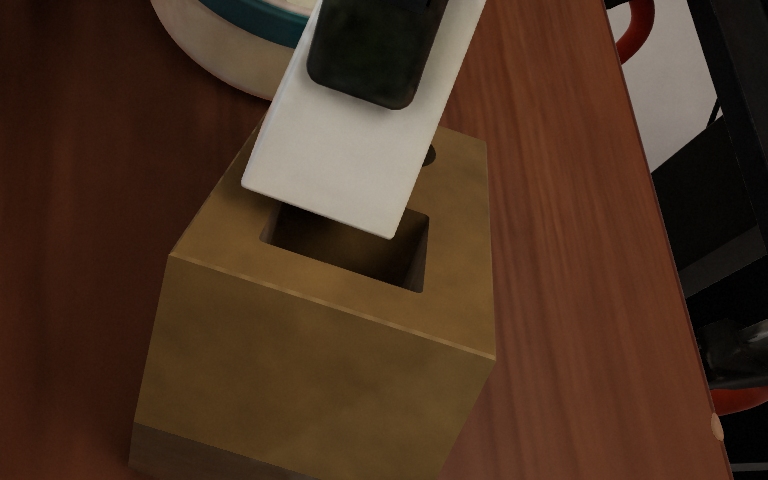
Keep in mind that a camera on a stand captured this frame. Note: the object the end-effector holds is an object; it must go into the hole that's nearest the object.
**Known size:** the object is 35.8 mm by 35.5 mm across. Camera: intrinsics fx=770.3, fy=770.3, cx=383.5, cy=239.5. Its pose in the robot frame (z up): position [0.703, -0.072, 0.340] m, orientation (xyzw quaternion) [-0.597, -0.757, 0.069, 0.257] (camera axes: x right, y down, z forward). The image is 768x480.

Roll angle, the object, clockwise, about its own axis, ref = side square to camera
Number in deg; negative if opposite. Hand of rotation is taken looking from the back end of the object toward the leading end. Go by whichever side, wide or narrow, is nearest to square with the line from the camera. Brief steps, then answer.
Across its leading end, its midline runs from x=251, y=152 to x=392, y=204
Square to the camera, that would run from x=252, y=150 to x=392, y=208
So it's rolled about 5° counterclockwise
=> -5

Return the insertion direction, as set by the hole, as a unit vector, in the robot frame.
[0.53, 0.04, -0.85]

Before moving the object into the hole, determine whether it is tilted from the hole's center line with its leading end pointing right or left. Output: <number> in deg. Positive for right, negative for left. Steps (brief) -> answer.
Leading end at x=323, y=179
10 mm back along its center line: x=337, y=143
If it were straight, that would be at x=334, y=142
The difference has a component of 3.4 px right
At about 4.34 px/mm, that's 3.4 / 4.34 = 0.8 mm
Its back end leans asin(0.8 / 10) = 5° that way, so its leading end points left
=> -5

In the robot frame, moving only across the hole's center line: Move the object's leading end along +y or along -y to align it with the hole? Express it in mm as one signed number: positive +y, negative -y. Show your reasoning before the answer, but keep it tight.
Move right ≈ 9.9 mm, along [0.09, 0.99, 0.10]
Move farther from the camera ≈ -7.6 mm, along [-0.85, 0.13, -0.52]
y: 9.9 × 0.99 + -7.6 × 0.13 = 8.8 mm
=> 8.8

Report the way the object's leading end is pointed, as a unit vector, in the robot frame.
[0.51, -0.04, -0.86]

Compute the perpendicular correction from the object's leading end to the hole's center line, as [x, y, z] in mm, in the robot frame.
[7.3, 8.8, 4.9]

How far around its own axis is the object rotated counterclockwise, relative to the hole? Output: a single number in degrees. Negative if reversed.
5

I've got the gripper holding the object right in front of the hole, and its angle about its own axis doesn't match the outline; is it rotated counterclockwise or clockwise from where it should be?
It's rotated 5° counterclockwise from where it should be.

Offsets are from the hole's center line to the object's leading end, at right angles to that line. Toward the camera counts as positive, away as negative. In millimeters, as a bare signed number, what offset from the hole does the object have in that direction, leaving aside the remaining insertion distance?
-7.6

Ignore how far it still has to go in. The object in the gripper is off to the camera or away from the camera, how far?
Away from the camera, 7.6 mm.

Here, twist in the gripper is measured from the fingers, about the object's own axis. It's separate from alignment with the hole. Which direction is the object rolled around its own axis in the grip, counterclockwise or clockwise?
Counterclockwise
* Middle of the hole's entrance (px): x=351, y=226
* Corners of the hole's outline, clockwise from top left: x=291, y=169, x=430, y=215, x=422, y=294, x=256, y=240
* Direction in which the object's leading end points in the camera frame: [-0.38, 0.79, 0.49]
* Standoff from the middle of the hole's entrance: 5.6 mm
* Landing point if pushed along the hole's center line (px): x=316, y=199
